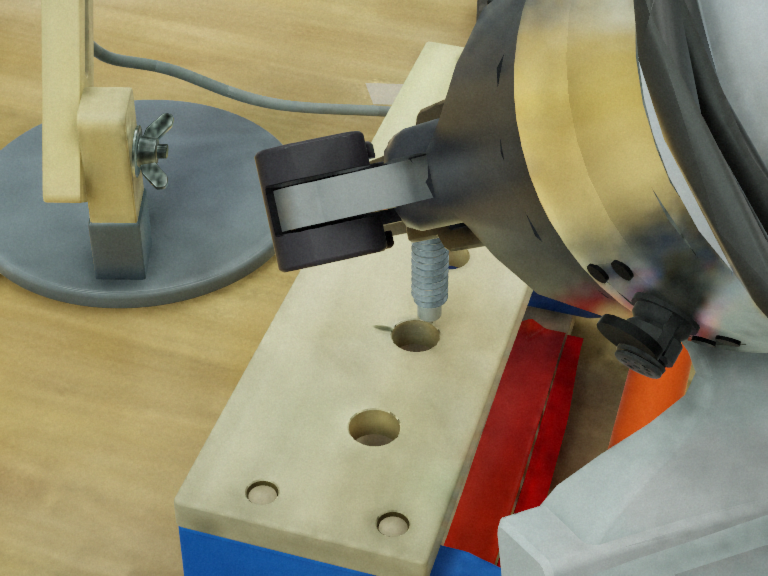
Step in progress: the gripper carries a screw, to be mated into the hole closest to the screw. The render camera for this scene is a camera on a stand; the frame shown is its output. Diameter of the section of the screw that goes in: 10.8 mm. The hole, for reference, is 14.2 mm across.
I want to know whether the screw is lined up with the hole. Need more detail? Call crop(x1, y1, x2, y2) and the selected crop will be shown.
crop(340, 220, 530, 410)
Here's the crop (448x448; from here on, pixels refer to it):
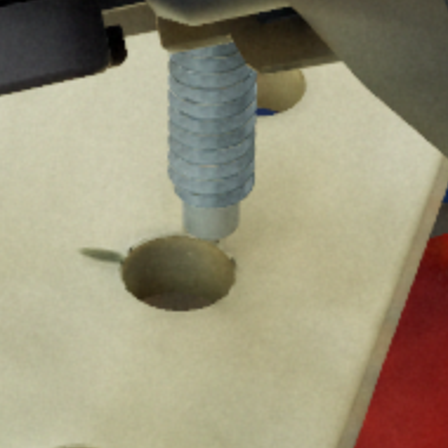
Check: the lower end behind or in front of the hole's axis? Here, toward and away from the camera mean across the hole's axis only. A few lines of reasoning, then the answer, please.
Lower end at (210, 223), hole at (178, 271)
Gap along the axis ≈ 2.9 mm
Pushed straight in, it lands at (210, 240)
Its miss has a component of 31.8 px away from the viewer
Scale that way ≈ 5.21 px/mm
Offset = 31.8 / 5.21 = 6.1 mm
Final answer: behind
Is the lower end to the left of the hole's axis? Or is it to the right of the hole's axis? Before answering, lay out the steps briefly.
Lower end at (210, 223), hole at (178, 271)
Gap along the axis ≈ 2.9 mm
Pushed straight in, it lands at (210, 240)
Its miss has a component of 30.7 px to the right
Scale that way ≈ 7.85 px/mm
Offset = 30.7 / 7.85 = 3.9 mm
Final answer: right
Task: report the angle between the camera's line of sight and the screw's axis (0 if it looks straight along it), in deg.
49
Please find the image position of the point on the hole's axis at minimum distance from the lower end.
(178, 254)
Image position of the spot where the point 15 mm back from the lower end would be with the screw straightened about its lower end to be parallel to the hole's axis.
(214, 133)
